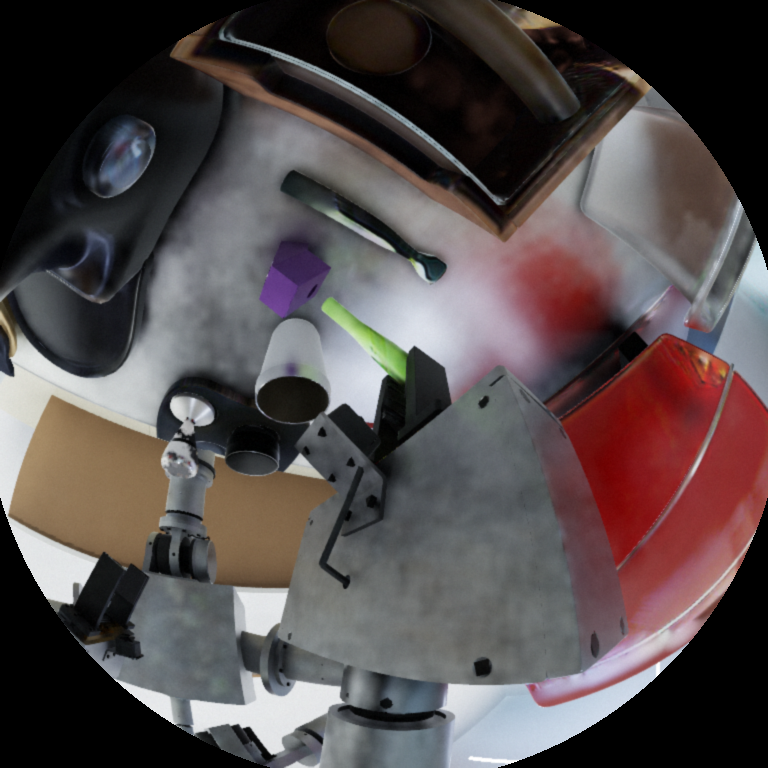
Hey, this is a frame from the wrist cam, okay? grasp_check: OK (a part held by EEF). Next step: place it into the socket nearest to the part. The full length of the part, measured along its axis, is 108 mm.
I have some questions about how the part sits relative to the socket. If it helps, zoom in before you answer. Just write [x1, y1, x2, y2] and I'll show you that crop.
[280, 270, 380, 370]
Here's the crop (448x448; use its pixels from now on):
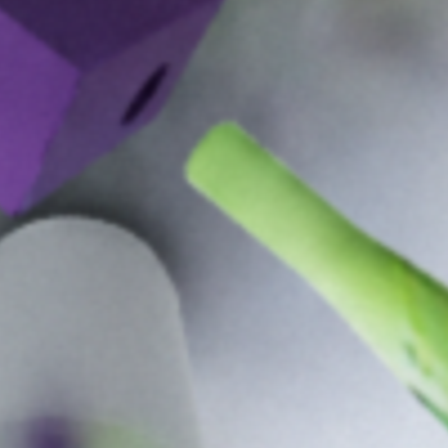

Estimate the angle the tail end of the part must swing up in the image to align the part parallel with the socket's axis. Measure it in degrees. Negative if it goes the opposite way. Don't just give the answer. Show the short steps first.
Leading end at [200, 142]
30 mm back along its center line: [346, 265]
If it were straight, that would be at [350, 261]
The difference has a component of 5.2 px down in the image
At about 6.5 px/mm, that's 5.2 / 6.5 = 0.8 mm
Its tail end leans asin(0.8 / 30) = 2° that way, so its leading end points up in the image
Final answer: 2

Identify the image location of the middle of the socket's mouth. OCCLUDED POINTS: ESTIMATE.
[144, 95]

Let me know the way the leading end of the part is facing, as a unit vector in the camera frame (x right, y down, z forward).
[-0.76, -0.64, -0.16]

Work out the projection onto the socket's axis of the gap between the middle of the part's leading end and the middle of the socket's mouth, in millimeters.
11.0 mm

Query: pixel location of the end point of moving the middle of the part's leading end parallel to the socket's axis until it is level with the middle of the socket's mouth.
[146, 100]
